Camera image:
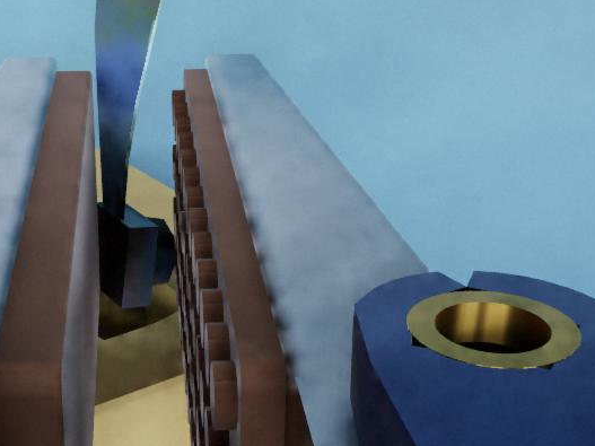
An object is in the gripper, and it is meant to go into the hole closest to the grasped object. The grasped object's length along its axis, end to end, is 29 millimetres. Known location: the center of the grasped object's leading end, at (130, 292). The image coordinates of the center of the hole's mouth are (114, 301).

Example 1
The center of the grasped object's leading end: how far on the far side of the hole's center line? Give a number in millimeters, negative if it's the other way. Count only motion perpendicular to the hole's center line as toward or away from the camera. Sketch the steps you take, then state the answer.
Leading end at (130, 292), hole at (114, 301)
Gap along the axis ≈ 4.5 mm
Pushed straight in, it lands at (135, 335)
Its miss has a component of 36.1 px toward the camera
Scale that way ≈ 4.82 px/mm
Offset = 36.1 / 4.82 = 7.5 mm
Answer: -7.5

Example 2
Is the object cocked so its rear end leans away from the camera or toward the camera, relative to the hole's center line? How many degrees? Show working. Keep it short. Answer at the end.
If it were straight, the object would be seen about 64° from end-on
It's seen about 68° from end-on
Its rear end leans 68 - 64 = 4° away from the camera, so its leading end points toward the camera
Answer: away, 4 degrees

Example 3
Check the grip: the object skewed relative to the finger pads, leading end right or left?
left
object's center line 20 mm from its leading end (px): (148, 74)
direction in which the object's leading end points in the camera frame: [-0.09, 0.93, 0.36]
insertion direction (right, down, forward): [0.09, 0.90, 0.43]
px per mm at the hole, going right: 10.2
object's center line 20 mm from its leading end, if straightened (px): (105, 78)
